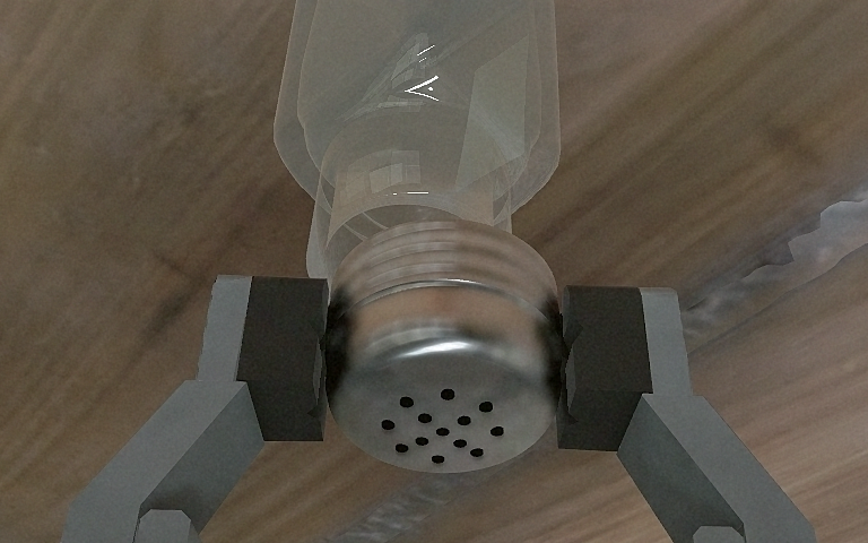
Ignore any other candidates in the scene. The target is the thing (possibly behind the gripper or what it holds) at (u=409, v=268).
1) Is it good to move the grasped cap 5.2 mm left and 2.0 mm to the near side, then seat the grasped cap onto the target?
Yes. It's already straight, so go ahead.
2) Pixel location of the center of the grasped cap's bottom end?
(443, 302)
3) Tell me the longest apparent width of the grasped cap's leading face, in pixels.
227 px
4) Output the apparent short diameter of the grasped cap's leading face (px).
155 px
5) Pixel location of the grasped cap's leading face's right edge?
(556, 306)
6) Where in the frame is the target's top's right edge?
(513, 273)
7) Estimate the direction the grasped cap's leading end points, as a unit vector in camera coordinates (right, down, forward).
[0.01, -0.71, 0.70]
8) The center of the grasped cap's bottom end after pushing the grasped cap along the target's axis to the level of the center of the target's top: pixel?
(444, 280)
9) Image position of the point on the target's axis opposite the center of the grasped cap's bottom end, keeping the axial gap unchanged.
(408, 291)
